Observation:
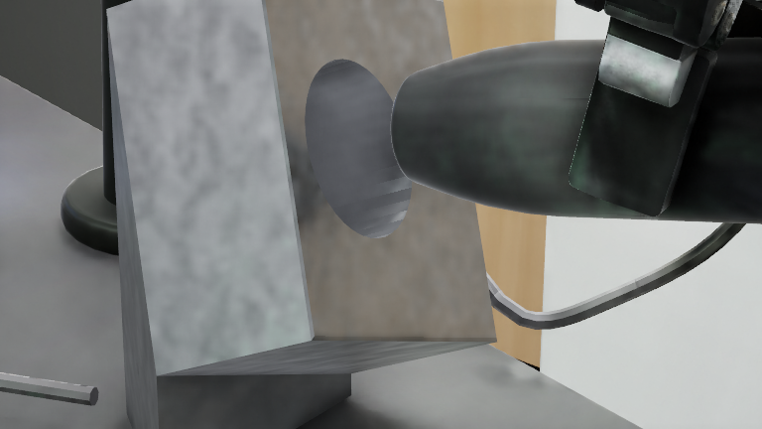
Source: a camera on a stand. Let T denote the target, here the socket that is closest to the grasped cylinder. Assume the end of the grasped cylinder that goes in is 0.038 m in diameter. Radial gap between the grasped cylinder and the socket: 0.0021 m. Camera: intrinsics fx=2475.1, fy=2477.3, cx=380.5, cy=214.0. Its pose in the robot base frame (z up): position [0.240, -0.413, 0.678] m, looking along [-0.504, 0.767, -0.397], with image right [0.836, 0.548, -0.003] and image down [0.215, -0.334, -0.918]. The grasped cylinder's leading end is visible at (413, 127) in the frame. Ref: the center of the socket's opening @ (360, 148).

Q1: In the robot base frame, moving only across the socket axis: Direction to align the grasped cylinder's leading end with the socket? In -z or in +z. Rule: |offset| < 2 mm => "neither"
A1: neither
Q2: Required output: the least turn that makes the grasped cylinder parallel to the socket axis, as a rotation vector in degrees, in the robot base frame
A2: [1, -14, 1]
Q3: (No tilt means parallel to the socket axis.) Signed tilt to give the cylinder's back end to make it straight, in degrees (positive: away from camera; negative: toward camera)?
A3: -2°
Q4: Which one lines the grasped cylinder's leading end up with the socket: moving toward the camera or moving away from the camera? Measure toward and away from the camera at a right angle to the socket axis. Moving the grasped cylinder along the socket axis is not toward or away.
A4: Toward
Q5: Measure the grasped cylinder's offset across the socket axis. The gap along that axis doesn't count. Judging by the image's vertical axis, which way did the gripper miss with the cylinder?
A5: Up
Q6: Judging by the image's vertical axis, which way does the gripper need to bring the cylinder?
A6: Down
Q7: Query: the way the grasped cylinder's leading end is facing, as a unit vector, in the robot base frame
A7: [-0.98, -0.09, -0.17]
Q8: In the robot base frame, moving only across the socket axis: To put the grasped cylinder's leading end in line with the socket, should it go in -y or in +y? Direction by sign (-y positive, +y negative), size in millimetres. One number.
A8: 2.0
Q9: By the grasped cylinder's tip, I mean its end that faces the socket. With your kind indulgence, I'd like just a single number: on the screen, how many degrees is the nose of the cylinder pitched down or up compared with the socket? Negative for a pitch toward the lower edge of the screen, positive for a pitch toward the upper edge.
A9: +14°
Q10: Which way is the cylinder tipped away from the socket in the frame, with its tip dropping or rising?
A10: rising
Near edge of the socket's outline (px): (310, 162)
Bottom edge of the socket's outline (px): (384, 236)
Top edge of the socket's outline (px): (335, 59)
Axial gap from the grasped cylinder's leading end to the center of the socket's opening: 14.4 mm
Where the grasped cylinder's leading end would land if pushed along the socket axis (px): (362, 141)
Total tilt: 14 degrees
